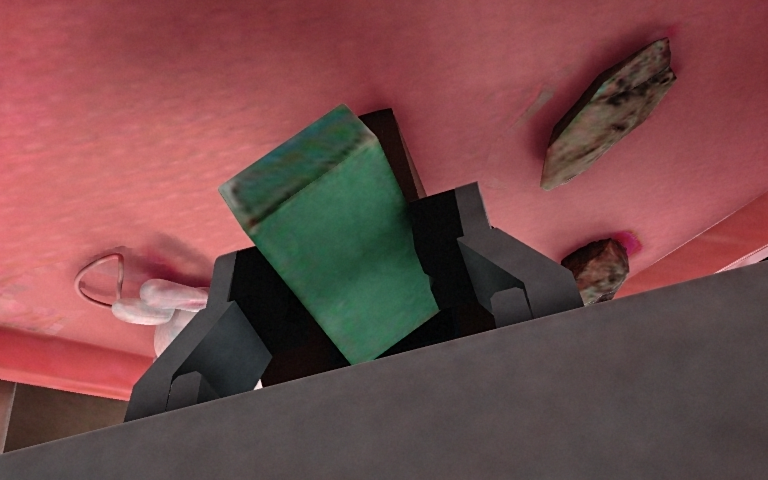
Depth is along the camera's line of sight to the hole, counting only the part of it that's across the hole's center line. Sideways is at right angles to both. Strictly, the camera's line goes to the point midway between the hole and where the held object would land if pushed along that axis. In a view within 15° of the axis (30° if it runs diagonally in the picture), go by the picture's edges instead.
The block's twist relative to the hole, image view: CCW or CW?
CCW
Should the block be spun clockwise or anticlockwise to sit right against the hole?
clockwise
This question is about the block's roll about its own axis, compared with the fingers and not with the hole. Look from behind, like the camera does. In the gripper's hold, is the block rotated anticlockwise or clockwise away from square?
It's rotated anticlockwise by 25 degrees.
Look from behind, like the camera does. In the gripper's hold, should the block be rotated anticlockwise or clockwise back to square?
It should be rotated clockwise by 25 degrees.
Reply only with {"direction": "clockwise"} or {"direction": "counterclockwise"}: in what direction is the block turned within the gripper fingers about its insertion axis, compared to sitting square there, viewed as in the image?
{"direction": "counterclockwise"}
